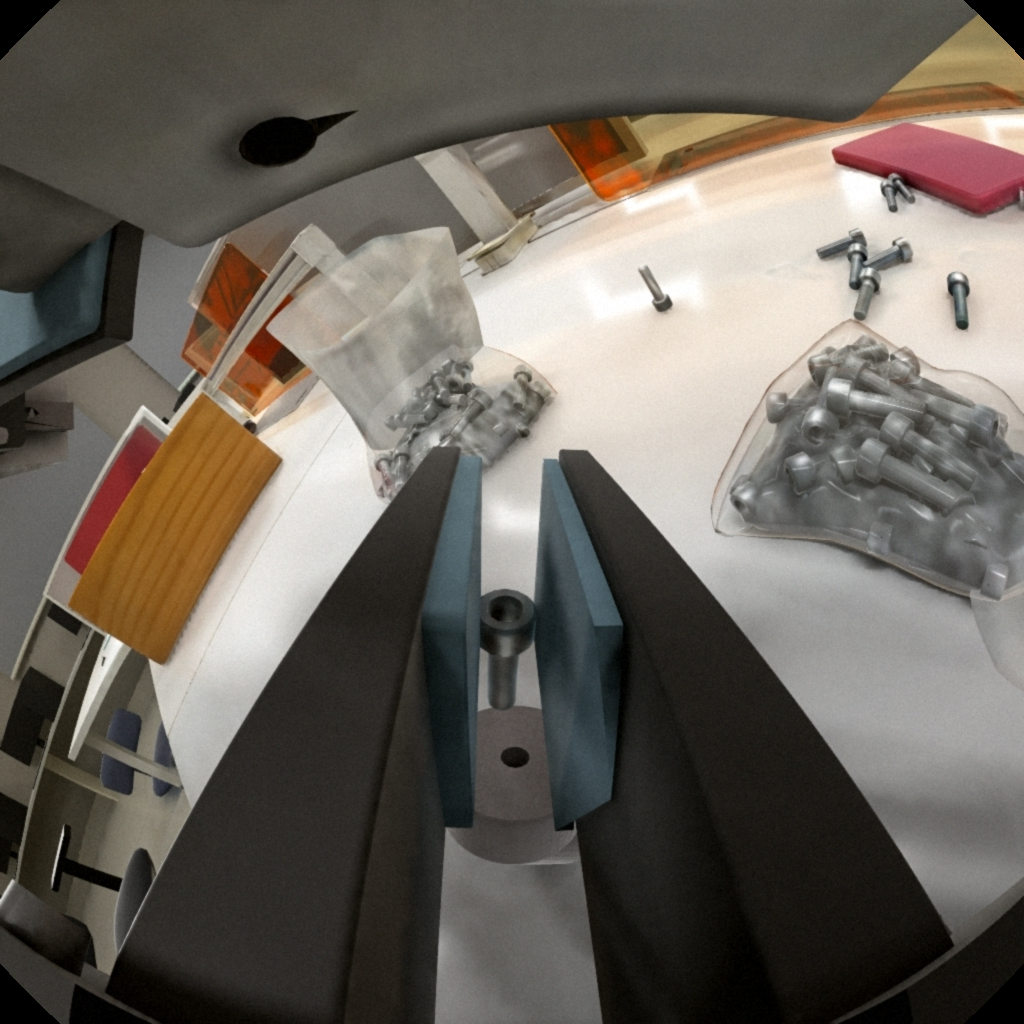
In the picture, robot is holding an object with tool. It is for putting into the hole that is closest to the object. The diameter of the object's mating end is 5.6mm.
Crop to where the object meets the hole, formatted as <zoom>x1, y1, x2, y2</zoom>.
<zoom>350, 570, 640, 860</zoom>
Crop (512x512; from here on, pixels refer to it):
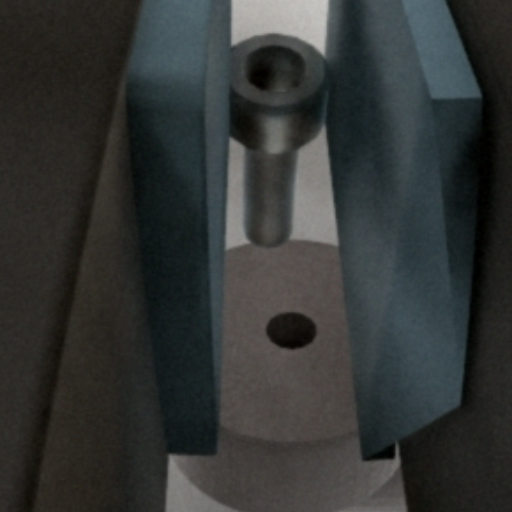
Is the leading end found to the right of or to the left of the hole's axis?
Left
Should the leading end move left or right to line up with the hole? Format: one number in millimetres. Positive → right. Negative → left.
3.2
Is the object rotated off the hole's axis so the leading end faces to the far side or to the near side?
Far side
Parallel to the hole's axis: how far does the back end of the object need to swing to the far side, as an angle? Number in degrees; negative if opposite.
15
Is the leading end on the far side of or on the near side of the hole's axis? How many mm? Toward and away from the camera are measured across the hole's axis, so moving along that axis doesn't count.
2.6 mm to the near side
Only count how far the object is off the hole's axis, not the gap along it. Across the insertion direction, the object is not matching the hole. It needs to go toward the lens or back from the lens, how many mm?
Back from the lens, 2.6 mm.
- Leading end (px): (267, 229)
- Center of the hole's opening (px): (291, 330)
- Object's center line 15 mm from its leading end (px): (271, 146)
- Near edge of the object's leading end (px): (266, 250)
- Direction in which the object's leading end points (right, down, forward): [-0.04, 0.82, 0.58]
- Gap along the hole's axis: 20.4 mm
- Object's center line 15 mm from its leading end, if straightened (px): (269, 118)
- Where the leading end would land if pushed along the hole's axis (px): (265, 345)
